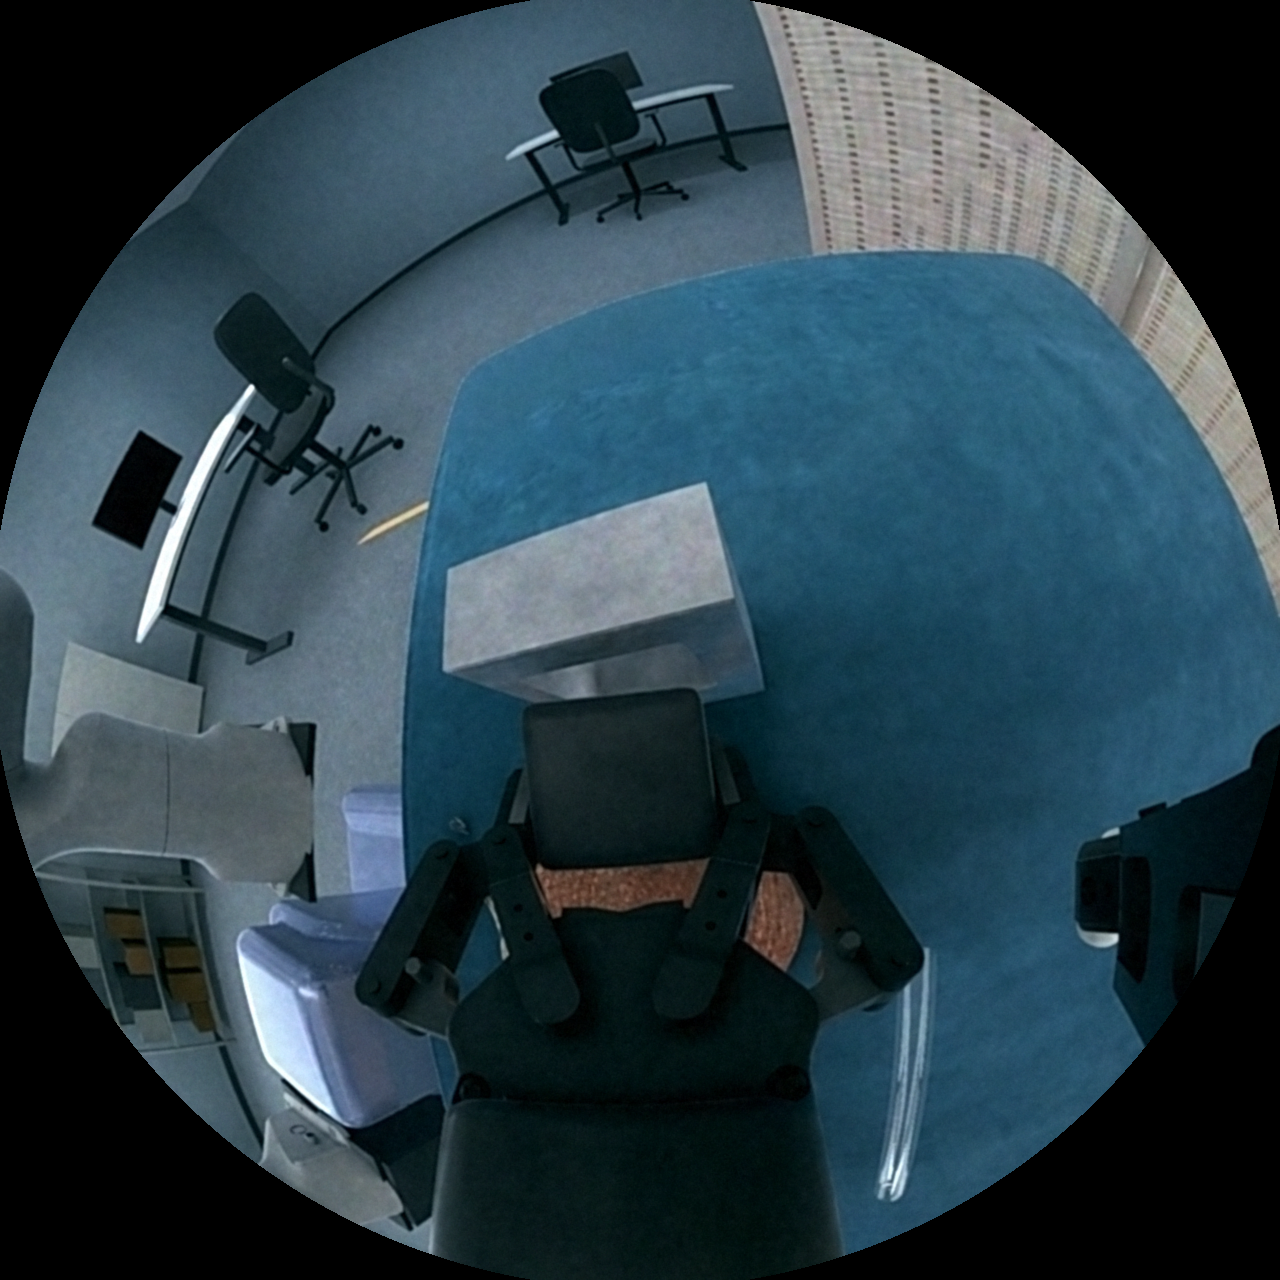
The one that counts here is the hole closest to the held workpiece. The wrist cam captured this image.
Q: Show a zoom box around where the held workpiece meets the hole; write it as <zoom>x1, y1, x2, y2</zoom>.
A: <zoom>400, 540, 760, 900</zoom>
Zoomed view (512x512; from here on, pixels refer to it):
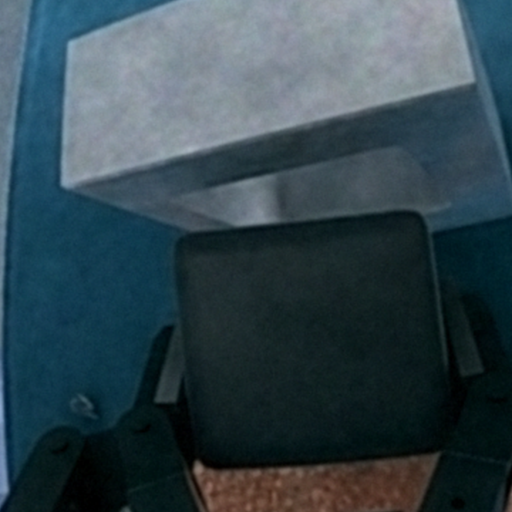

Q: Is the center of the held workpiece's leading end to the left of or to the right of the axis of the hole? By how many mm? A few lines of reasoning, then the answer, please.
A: Leading end at (307, 230), hole at (325, 204)
Gap along the axis ≈ 6.5 mm
Pushed straight in, it lands at (305, 207)
Its miss has a component of 20.4 px left
Scale that way ≈ 3.76 px/mm
Offset = 20.4 / 3.76 = 5.4 mm
Answer: Left, 5.4 mm

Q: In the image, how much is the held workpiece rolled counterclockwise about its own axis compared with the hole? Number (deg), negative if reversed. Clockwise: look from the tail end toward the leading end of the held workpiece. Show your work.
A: Across its leading end, its midline runs from (207, 243) to (410, 216)
Matched to the hole, that would run from (217, 245) to (408, 213)
So it's rolled about 16° clockwise
Answer: -16

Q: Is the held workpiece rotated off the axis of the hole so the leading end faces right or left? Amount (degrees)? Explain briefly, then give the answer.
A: Leading end at (307, 230)
50 mm back along its center line: (332, 418)
If it were straight, that would be at (330, 421)
The difference has a component of 2.5 px right
At about 3.93 px/mm, that's 2.5 / 3.93 = 0.6 mm
Its tail end leans asin(0.6 / 50) = 1° that way, so its leading end points left
Answer: Left, 1 deg

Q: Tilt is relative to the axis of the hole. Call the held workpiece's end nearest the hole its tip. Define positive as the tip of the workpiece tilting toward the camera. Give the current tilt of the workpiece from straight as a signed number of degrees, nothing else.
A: 6

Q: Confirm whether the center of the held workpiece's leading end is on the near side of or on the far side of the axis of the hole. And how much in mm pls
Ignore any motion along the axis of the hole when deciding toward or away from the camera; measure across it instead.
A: Near side, 0.1 mm

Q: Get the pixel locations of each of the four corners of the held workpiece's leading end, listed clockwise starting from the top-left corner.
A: (171, 230), (418, 197), (404, 229), (232, 252)

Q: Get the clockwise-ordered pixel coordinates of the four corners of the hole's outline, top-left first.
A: (159, 198), (402, 143), (454, 207), (278, 242)

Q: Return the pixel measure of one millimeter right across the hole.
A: 3.8

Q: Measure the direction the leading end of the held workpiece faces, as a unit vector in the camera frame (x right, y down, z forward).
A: [-0.13, -0.96, 0.25]

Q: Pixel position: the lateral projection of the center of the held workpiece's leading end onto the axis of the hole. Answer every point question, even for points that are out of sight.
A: (328, 228)
